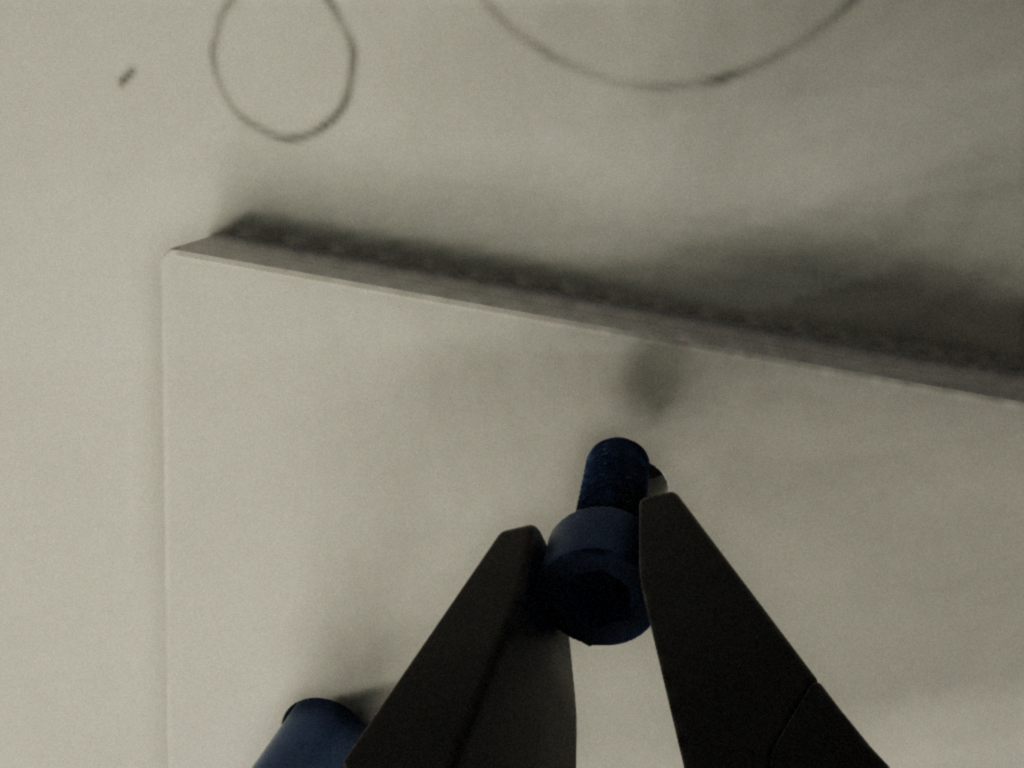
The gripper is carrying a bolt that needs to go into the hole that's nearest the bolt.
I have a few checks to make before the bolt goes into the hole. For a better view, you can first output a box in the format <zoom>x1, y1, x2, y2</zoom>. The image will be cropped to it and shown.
<zoom>470, 280, 820, 630</zoom>
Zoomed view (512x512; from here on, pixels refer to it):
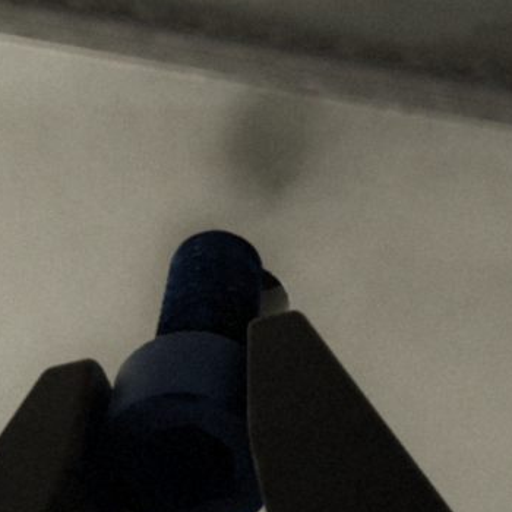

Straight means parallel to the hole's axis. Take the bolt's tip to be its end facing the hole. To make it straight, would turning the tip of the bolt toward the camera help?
No

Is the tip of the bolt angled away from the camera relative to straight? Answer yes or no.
no

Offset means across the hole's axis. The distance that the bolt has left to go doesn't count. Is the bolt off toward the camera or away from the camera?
toward the camera

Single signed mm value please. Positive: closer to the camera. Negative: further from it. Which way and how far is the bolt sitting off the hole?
6.9

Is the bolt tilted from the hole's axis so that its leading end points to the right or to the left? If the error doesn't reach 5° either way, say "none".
none

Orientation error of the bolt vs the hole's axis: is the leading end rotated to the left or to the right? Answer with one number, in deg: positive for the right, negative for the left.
-4.0

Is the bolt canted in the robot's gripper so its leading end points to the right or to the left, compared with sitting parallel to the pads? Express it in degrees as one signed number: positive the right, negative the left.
3.7

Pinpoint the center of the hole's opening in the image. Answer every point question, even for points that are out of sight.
(242, 307)

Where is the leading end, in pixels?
(217, 267)

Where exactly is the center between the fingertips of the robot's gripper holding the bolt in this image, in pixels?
(178, 392)

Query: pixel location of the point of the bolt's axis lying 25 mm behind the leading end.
(191, 438)

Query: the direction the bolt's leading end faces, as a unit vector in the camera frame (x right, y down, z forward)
[0.18, -0.42, 0.89]

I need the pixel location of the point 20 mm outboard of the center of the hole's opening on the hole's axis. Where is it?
(217, 408)

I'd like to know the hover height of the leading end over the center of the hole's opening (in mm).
7.9 mm

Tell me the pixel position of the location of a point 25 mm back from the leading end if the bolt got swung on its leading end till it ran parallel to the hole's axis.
(176, 401)

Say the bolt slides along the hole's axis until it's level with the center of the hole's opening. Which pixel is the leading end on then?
(226, 234)
